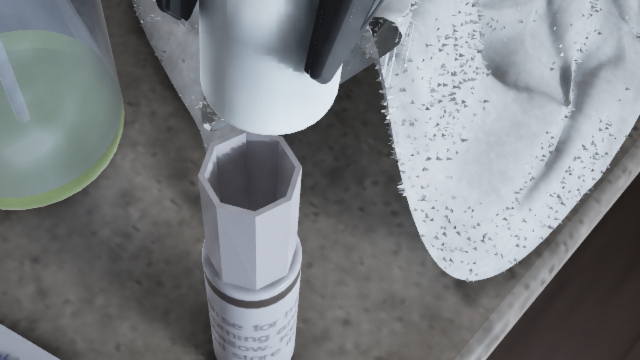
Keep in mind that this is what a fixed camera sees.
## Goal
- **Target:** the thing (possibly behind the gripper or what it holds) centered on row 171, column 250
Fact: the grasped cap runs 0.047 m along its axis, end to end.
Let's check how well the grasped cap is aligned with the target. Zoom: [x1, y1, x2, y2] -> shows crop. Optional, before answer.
[90, 0, 420, 330]
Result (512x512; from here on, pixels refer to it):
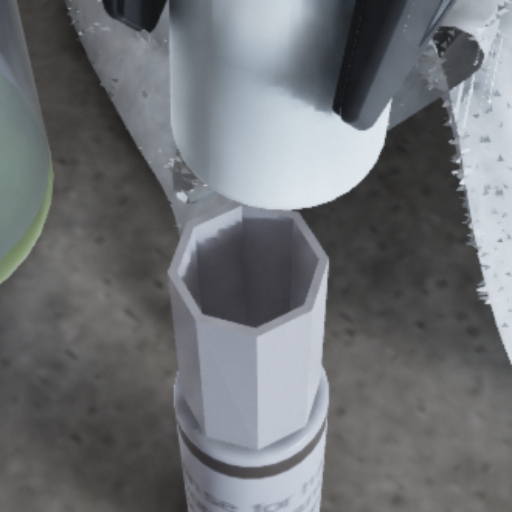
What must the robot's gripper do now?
Tilt the grasped cap's tail end 2.5 degrees to the left and 4.1 degrees toward the viewer, pivoting on its lower end. Shift the grasped cap 4.5 mm to the left and 6.7 mm toward the viewer. Then slide it straight on.
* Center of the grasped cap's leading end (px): (278, 131)
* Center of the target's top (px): (248, 265)
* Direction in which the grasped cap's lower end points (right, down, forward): [-0.09, 0.55, 0.83]
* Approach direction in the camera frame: [-0.05, 0.49, 0.87]
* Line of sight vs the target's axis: 29.9 degrees
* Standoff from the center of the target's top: 26.3 mm
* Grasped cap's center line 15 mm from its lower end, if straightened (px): (279, 65)
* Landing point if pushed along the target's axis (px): (277, 228)
